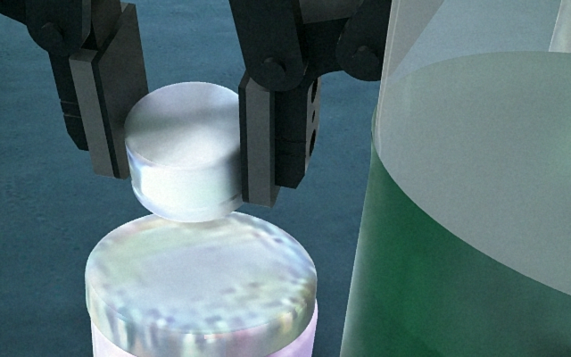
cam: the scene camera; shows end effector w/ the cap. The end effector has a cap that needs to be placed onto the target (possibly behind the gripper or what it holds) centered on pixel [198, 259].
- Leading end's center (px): [194, 179]
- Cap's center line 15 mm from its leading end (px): [190, 133]
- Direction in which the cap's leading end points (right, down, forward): [0.00, 0.72, 0.69]
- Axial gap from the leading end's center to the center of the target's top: 25.5 mm
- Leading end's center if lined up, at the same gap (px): [201, 172]
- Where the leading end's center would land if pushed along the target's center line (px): [192, 267]

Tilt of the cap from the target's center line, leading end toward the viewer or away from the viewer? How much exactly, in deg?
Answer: Away, 15.6 degrees

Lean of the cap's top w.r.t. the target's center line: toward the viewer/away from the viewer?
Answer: Toward

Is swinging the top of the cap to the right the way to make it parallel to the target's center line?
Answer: Yes

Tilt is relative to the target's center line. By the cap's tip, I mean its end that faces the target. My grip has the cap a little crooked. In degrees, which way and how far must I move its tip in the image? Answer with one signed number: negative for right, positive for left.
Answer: 5.3°

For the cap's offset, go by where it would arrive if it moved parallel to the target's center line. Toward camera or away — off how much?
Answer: 3.9 mm toward the camera.

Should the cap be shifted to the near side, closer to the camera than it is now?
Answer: No
